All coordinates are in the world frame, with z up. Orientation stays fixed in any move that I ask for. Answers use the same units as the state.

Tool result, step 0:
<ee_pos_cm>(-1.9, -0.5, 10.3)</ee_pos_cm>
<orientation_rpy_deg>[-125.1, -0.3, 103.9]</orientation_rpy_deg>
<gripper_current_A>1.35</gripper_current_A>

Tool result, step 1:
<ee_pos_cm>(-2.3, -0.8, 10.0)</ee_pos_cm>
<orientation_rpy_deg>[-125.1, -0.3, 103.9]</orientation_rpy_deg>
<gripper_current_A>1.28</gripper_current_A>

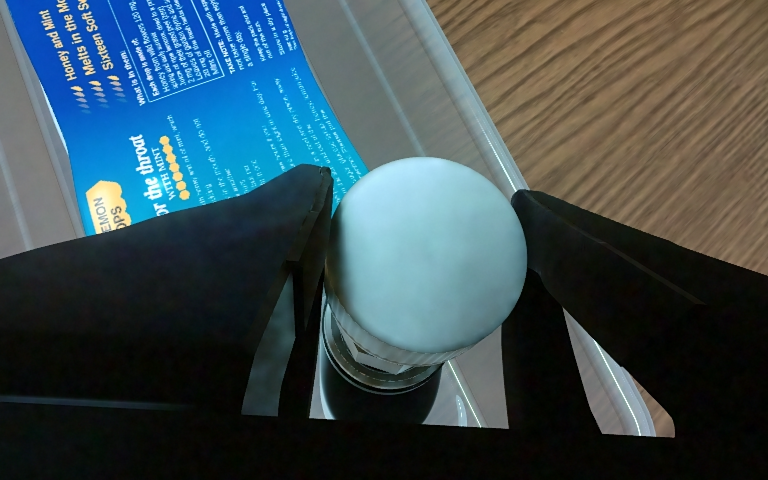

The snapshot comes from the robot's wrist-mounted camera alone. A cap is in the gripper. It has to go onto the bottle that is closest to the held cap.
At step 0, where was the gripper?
(-1.9, -0.5, 10.3)

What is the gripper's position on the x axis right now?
-2.3 cm
